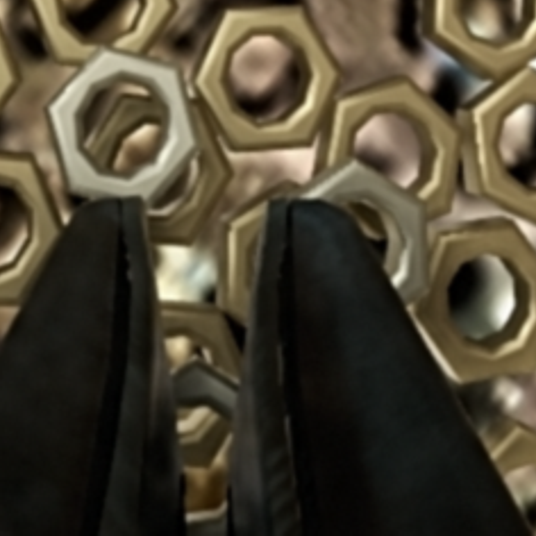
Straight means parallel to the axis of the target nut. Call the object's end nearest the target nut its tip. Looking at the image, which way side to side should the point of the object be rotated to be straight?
Left
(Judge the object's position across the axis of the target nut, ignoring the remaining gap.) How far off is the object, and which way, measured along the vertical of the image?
1.8 mm toward the bottom
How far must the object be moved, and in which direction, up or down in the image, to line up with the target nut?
1.8 mm up
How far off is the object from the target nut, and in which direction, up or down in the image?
1.8 mm down
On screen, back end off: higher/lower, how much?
Higher, 5°
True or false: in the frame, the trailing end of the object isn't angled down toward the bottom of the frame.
True
